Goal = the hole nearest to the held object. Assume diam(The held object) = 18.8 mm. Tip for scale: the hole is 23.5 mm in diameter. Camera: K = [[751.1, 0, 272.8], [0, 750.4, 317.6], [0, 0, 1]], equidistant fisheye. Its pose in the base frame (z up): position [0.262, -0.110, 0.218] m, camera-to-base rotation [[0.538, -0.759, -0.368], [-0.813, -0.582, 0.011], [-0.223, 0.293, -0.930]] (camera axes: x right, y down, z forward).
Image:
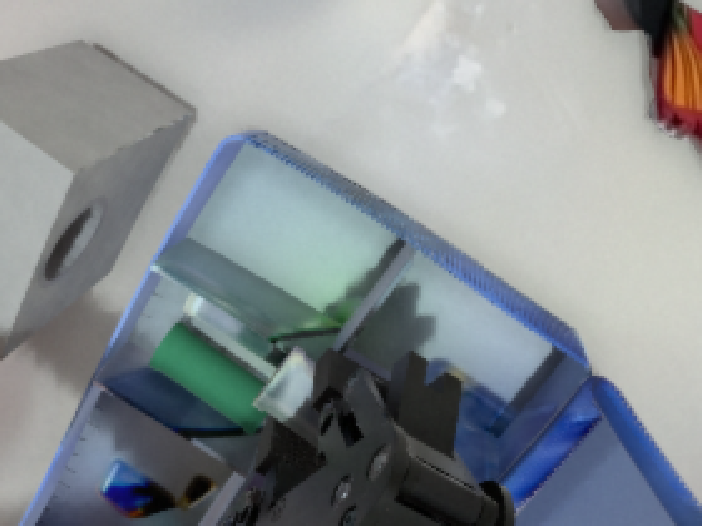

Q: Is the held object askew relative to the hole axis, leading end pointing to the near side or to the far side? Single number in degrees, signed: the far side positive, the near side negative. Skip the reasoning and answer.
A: 0

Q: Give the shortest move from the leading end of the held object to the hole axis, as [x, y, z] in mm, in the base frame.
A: [-0.3, 0.0, 5.6]

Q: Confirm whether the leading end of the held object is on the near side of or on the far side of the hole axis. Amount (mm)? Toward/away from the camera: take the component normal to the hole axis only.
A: Unclear from this view: probably between 4 mm to the near side and 7 mm to the far side. A closer look or another angle would help.

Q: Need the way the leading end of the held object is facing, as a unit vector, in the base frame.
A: [0.01, 1.00, 0.00]

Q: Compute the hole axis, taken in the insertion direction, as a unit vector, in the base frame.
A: [0.00, 1.00, 0.00]

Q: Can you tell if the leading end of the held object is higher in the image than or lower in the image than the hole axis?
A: higher
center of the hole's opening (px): [73, 242]
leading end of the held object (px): [274, 375]
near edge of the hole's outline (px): [62, 234]
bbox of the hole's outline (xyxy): [44, 204, 102, 280]
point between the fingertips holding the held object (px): [322, 407]
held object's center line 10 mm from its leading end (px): [305, 397]
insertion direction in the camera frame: [-0.81, -0.58, 0.01]
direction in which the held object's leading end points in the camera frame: [-0.81, -0.59, 0.01]
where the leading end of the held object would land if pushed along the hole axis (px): [83, 237]
